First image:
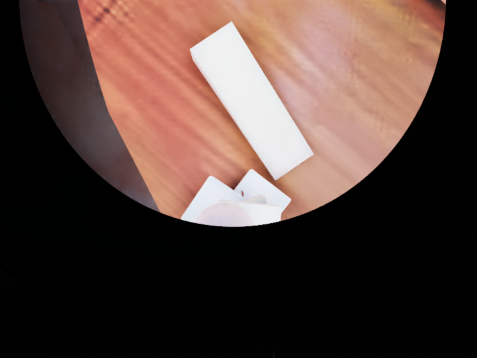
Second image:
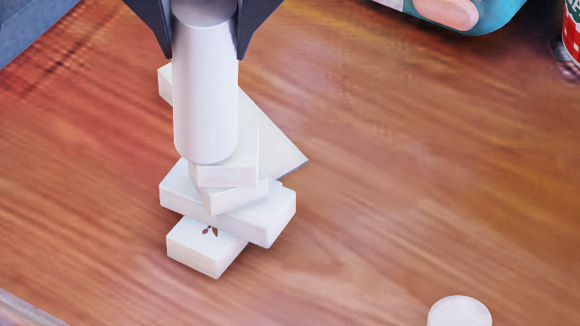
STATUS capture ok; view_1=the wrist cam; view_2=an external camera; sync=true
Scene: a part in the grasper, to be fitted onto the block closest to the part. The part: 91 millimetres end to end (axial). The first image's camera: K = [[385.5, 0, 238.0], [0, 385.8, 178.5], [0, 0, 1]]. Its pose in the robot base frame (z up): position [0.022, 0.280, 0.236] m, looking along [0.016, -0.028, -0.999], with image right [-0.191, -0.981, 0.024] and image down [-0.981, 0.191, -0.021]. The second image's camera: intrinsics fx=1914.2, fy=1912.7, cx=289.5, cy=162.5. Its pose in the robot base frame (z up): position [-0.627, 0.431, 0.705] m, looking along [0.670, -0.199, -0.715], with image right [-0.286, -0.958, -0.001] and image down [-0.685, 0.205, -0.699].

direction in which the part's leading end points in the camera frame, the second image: [-0.01, 0.66, 0.75]
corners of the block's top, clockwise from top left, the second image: (197, 122), (258, 122), (257, 166), (195, 166)
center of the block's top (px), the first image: (247, 235)
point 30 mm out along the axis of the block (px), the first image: (250, 245)
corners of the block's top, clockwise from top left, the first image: (218, 200), (282, 206), (275, 271), (211, 265)
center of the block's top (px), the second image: (227, 144)
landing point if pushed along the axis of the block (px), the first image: (224, 235)
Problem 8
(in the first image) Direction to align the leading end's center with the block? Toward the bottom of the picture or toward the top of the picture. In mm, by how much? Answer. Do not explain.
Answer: 0.3 mm down
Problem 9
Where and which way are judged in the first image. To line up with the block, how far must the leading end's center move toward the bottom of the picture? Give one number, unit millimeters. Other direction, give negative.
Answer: 0.3
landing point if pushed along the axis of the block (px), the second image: (205, 145)
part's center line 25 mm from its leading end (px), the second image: (204, 105)
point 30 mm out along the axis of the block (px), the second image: (225, 98)
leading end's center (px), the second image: (205, 141)
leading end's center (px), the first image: (224, 236)
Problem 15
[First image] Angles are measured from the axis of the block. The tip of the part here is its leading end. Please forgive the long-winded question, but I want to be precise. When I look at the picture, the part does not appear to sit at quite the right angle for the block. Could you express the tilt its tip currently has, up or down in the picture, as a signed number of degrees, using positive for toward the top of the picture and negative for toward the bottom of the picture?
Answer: +3°
